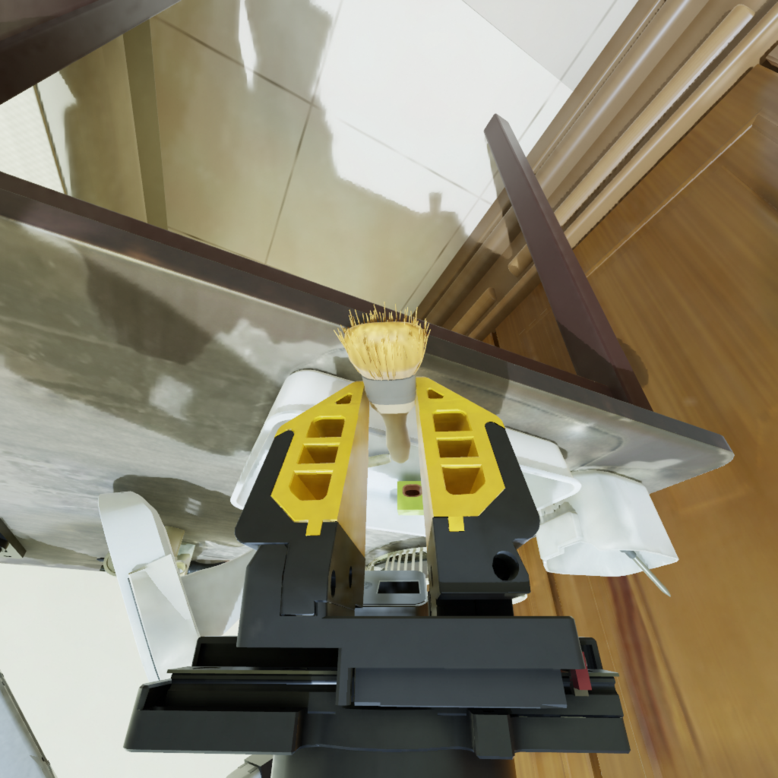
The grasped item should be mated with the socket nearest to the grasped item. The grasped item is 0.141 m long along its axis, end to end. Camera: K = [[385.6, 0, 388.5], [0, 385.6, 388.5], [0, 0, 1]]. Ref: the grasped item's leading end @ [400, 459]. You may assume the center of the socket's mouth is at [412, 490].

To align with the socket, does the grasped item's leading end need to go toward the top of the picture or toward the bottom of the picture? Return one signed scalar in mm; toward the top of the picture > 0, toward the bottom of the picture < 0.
5
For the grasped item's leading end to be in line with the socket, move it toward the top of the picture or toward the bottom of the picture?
up
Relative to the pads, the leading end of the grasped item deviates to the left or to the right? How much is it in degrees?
0°
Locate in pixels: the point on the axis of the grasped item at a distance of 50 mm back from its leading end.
[396, 432]
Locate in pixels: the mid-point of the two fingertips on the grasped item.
[392, 388]
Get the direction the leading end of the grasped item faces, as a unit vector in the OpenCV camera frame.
[0.06, 0.43, 0.90]
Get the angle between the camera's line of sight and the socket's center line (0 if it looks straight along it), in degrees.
10°
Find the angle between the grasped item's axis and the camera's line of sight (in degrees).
15°
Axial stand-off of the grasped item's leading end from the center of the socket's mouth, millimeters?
Unclear when looking along the axis: roughly 107 to 144 mm. A side view would settle it.
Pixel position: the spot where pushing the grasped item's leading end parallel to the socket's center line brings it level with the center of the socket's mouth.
[404, 495]
